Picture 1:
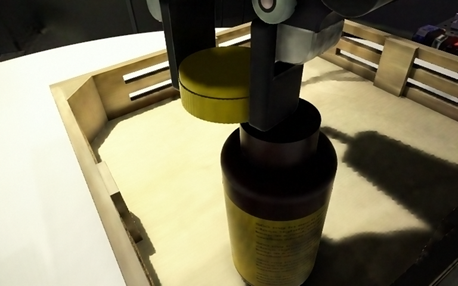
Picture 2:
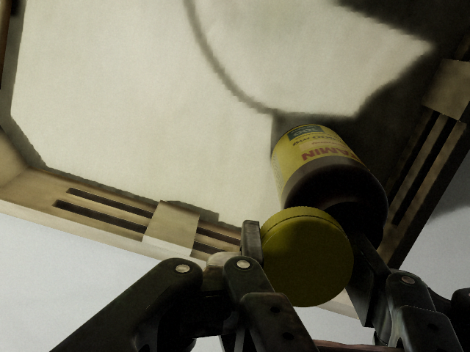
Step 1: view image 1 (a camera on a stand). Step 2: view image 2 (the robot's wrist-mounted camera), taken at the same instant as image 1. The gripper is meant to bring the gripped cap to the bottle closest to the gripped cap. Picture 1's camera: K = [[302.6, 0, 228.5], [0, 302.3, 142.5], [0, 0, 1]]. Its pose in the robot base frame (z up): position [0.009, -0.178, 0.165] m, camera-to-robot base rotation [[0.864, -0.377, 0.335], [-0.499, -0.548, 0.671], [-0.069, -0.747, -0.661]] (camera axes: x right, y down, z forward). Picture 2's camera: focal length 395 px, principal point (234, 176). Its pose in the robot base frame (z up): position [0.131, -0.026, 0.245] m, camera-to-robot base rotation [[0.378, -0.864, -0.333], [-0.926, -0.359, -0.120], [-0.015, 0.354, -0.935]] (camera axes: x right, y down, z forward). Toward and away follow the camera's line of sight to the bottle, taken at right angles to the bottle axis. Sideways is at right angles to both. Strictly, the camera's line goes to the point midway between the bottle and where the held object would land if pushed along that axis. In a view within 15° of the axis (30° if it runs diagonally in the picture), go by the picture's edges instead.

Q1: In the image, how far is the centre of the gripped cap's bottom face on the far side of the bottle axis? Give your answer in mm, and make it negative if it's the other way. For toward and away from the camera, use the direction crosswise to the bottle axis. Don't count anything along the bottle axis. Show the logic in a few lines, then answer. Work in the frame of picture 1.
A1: Picture 1: leading end at (230, 96), bottle at (279, 116)
Picture 2: leading end at (300, 249), bottle at (346, 234)
Let g be the gap along the axis, d the offset away from picture 1's camera, and s the offset to the right in picture 1
s ≈ -19.5 mm
In picture 1 it looks 7.3 mm out along the axis: 0.8 g + 0.59 d + 0.06 s = 7.3
In picture 2 it looks -2.3 mm out along the axis: 0.54 g - 0.84 d - 0.09 s = -2.3
Solving: g = 4.8 mm, d = 7.9 mm
Answer: 7.9
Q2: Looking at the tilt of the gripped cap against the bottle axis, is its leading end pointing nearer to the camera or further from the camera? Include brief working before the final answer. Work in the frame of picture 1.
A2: If it were straight, the gripped cap would be seen about 57° from end-on
It's seen about 61° from end-on
Its tail end leans 61 - 57 = 4° further from the camera, so its leading end points nearer to the camera
Answer: Nearer
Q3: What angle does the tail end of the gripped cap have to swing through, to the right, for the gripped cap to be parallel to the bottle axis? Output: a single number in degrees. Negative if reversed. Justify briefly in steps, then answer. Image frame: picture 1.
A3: Leading end at (230, 96)
10 mm back along its center line: (229, 74)
If it were straight, that would be at (228, 75)
The difference has a component of 1.1 px to the right
At about 2.56 px/mm, that's 1.1 / 2.56 = 0.4 mm
Its tail end leans asin(0.4 / 10) = 2° that way, so its leading end points to the left
Answer: -2
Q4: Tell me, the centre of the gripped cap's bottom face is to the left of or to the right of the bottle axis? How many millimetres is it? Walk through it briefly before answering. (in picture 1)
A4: Leading end at (230, 96), bottle at (279, 116)
Gap along the axis ≈ 4.7 mm
Pushed straight on, it lands at (231, 106)
Its miss has a component of 48.0 px to the left
Scale that way ≈ 2.46 px/mm
Offset = 48.0 / 2.46 = 19.5 mm
Answer: 19.5 mm left
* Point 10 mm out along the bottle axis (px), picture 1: (280, 94)
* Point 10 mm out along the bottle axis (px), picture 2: (352, 246)
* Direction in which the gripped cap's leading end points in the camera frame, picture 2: [0.02, -0.28, 0.96]
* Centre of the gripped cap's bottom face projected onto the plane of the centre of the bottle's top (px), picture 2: (298, 243)
